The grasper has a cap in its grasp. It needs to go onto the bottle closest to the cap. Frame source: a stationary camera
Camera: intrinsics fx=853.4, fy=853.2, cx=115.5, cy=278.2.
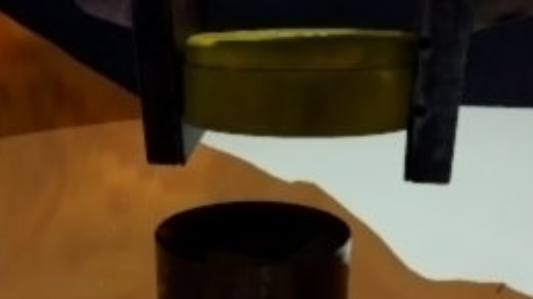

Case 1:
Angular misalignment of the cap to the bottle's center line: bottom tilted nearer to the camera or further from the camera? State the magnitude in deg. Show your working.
If it were straight, the cap would be seen about 77° from end-on
It's seen about 82° from end-on
Its top leans 82 - 77 = 5° further from the camera, so its bottom points nearer to the camera
Final answer: 5° nearer
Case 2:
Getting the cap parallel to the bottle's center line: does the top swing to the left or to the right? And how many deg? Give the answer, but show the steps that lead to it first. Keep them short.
Bottom at (297, 120)
10 mm back along its center line: (300, 62)
If it were straight, that would be at (299, 62)
The difference has a component of 1.4 px to the right
At about 5.92 px/mm, that's 1.4 / 5.92 = 0.2 mm
Its top leans asin(0.2 / 10) = 1° that way, so its bottom points to the left
Final answer: 1° left
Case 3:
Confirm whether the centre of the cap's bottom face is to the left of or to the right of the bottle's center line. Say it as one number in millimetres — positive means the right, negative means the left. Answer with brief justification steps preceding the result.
Bottom at (297, 120), bottle at (251, 230)
Gap along the axis ≈ 14.9 mm
Pushed straight on, it lands at (295, 200)
Its miss has a component of 43.7 px to the right
Scale that way ≈ 5.78 px/mm
Offset = 43.7 / 5.78 = 7.6 mm
Final answer: 7.6
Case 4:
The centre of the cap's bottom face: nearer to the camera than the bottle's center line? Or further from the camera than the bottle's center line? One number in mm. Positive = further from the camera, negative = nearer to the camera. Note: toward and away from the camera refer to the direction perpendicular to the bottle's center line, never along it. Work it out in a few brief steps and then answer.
Bottom at (297, 120), bottle at (251, 230)
Gap along the axis ≈ 14.9 mm
Pushed straight on, it lands at (295, 200)
Its miss has a component of 29.4 px further from the camera
Scale that way ≈ 1.84 px/mm
Offset = 29.4 / 1.84 = 16.0 mm
Final answer: 16.0
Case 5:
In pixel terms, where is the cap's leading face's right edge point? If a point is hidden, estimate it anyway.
(415, 121)
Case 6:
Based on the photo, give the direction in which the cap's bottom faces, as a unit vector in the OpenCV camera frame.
[0.02, 0.95, 0.31]
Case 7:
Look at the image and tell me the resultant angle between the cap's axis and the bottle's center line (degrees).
5
